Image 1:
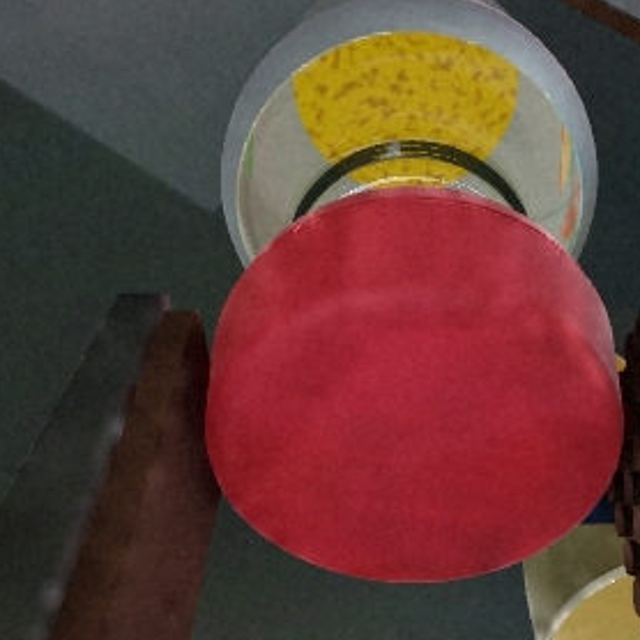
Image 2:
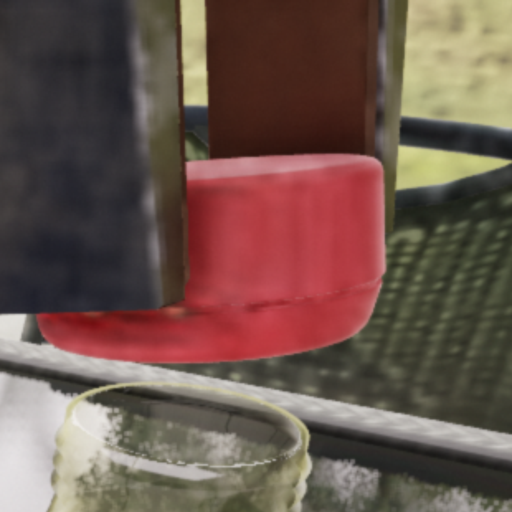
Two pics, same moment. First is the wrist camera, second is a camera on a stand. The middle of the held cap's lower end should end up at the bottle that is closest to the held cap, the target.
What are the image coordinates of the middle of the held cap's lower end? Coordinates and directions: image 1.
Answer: [411, 339]

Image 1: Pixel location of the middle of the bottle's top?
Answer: [410, 292]

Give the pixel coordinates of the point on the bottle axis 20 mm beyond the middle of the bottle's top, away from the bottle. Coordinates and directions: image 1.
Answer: [412, 381]

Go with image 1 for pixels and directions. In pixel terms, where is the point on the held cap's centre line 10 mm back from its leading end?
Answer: [413, 402]

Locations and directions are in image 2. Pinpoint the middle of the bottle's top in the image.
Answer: [185, 420]

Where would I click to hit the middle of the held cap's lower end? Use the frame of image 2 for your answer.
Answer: [198, 331]

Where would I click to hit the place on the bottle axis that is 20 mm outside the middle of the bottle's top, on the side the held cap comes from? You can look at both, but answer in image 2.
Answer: [214, 253]

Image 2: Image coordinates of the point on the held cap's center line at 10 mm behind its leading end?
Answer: [201, 242]

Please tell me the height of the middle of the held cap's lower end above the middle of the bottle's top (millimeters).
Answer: 11.0 mm

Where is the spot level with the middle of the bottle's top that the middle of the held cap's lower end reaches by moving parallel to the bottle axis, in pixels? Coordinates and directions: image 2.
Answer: [183, 420]

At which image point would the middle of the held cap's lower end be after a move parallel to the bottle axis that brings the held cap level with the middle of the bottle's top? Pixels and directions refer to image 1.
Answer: [411, 294]

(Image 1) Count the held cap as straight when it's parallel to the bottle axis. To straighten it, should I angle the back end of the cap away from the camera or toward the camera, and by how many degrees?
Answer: Toward the camera, 9 degrees

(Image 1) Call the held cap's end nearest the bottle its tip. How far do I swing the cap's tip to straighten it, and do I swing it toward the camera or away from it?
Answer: 9°, away from the camera

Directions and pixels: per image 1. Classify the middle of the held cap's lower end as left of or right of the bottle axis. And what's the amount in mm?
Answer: 0.0 mm

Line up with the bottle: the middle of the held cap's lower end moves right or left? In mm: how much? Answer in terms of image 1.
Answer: 0.0 mm

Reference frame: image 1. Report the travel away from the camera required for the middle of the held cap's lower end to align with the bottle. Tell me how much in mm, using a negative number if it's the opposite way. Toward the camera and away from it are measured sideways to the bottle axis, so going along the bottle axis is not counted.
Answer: -0.3

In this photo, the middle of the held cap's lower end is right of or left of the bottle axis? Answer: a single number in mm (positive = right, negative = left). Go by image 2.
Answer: -0.3
